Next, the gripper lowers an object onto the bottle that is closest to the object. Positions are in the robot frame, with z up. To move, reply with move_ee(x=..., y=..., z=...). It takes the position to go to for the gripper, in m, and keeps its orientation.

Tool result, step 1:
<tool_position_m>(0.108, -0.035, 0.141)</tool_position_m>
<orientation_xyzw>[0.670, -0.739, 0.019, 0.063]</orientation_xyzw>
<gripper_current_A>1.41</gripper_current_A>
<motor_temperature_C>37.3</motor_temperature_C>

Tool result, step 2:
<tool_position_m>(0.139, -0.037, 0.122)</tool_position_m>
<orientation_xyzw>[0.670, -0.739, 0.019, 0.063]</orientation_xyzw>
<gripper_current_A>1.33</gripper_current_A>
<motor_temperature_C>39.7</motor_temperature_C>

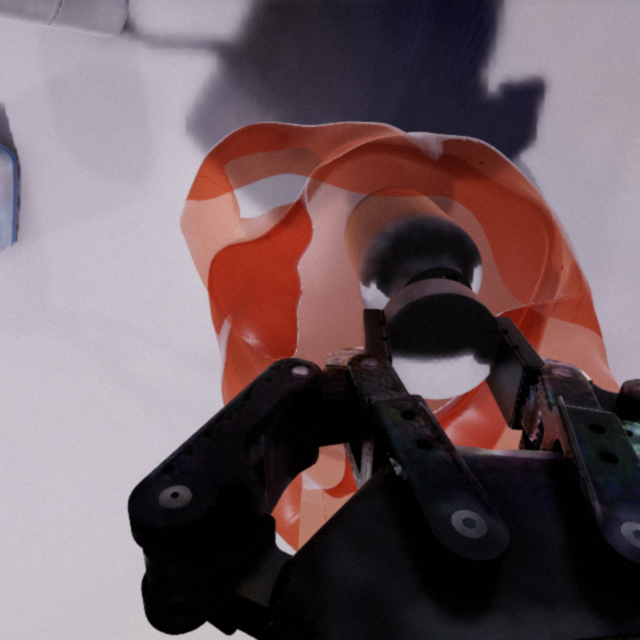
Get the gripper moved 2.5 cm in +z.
move_ee(x=0.139, y=-0.037, z=0.147)
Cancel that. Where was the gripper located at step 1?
(0.108, -0.035, 0.141)
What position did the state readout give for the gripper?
(0.139, -0.037, 0.122)
